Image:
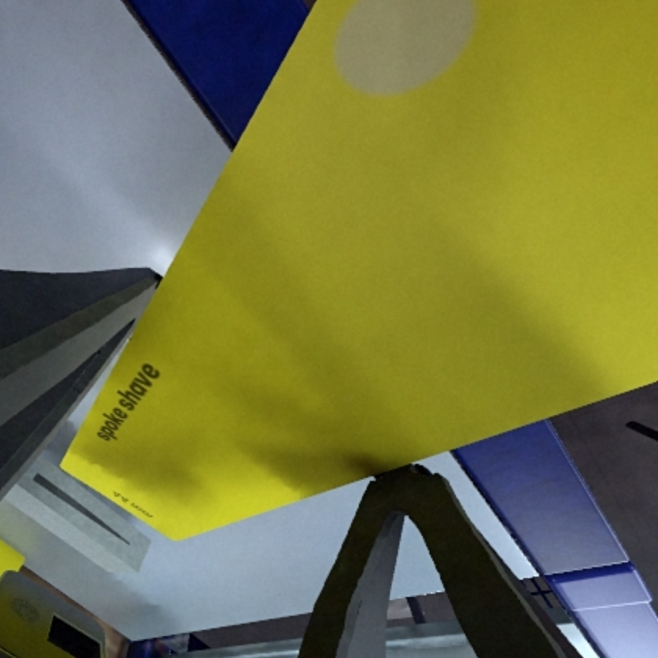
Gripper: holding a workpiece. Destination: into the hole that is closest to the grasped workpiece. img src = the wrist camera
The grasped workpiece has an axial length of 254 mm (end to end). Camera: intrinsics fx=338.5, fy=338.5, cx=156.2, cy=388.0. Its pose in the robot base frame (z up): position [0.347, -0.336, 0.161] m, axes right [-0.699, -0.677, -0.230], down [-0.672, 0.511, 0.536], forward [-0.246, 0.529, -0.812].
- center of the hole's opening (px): (85, 510)
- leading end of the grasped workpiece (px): (118, 504)
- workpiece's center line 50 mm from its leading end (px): (154, 477)
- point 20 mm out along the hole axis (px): (100, 507)
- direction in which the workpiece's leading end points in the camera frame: [-0.40, 0.49, 0.77]
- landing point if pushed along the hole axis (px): (83, 511)

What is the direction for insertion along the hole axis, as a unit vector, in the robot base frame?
[0.00, 0.97, -0.25]

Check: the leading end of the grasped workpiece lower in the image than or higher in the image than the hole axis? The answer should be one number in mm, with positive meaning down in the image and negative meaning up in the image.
0.6

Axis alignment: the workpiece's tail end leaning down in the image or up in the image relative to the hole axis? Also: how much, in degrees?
up, 9°

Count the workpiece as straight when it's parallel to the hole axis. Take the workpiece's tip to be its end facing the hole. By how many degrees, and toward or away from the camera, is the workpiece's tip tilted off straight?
11 degrees, away from the camera.

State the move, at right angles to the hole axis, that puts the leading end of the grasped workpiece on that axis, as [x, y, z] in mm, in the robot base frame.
[-0.6, -0.4, -1.3]

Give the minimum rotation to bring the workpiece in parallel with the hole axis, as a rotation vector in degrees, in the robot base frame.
[1, -4, -14]
